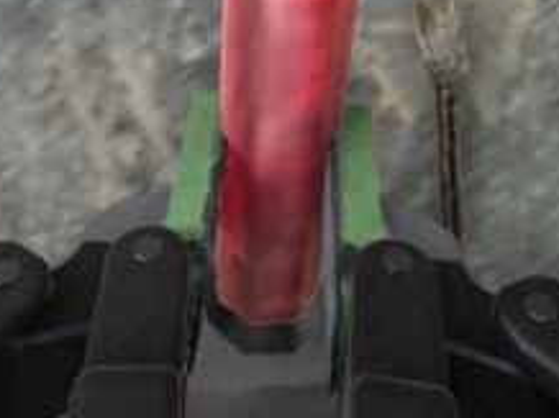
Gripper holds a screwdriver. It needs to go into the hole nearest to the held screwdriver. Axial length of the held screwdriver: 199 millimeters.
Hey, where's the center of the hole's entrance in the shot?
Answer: (262, 296)
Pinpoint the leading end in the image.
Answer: (267, 282)
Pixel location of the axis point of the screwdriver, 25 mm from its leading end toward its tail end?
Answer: (272, 200)
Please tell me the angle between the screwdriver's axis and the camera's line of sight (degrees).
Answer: 37
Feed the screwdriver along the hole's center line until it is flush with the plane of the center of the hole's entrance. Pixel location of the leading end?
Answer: (252, 335)
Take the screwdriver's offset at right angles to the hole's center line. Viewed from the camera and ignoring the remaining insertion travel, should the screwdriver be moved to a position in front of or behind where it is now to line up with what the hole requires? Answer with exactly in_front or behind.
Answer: behind
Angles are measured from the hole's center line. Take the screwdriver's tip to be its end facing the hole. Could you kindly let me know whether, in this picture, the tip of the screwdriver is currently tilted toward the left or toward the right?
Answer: The tip is tilted toward the right.
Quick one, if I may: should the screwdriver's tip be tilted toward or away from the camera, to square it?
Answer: Away
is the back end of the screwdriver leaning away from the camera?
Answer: yes
